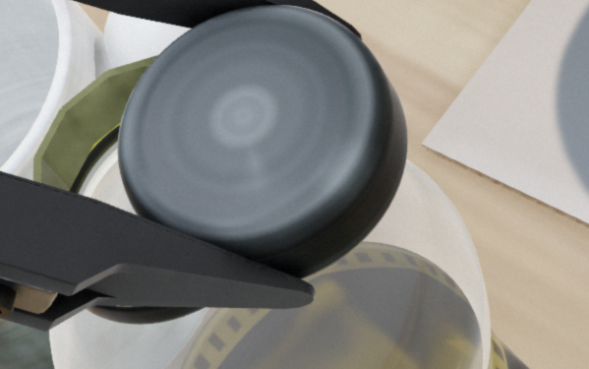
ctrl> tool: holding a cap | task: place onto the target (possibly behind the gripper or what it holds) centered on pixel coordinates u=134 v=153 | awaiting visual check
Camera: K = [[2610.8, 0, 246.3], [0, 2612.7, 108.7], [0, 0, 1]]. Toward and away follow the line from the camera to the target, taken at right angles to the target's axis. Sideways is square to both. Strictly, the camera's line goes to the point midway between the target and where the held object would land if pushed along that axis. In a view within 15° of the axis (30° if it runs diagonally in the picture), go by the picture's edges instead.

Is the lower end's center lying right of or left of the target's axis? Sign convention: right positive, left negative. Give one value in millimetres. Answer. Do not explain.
15.2
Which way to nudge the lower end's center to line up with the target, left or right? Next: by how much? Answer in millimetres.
15.2 mm left
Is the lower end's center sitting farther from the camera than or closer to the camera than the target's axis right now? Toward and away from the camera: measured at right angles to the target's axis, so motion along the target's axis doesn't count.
Closer
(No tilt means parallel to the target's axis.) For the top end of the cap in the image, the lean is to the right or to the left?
right
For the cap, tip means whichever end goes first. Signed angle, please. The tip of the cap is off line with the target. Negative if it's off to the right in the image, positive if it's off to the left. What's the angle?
2°
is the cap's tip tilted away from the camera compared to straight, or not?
yes
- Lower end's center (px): x=272, y=160
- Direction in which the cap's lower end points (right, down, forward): [0.31, 0.48, 0.82]
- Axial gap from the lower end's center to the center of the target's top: 2.8 mm
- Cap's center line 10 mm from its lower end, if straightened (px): x=244, y=124
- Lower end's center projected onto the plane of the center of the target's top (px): x=279, y=170
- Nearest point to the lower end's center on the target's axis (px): x=126, y=144
